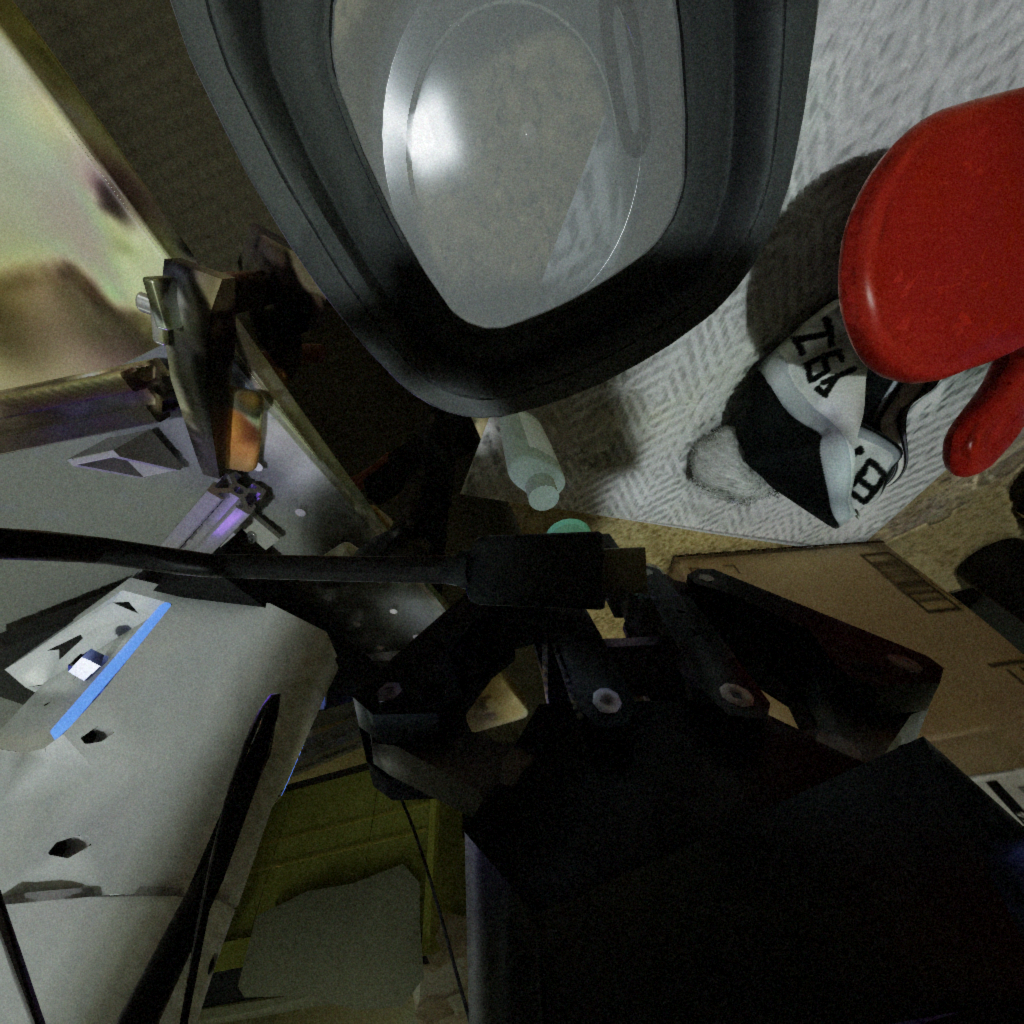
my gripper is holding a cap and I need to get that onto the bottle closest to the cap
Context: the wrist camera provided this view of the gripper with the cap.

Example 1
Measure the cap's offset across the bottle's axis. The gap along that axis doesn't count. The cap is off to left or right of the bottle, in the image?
Right
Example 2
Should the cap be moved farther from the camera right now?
No
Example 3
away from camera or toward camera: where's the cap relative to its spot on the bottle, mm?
away from camera, 2.2 mm
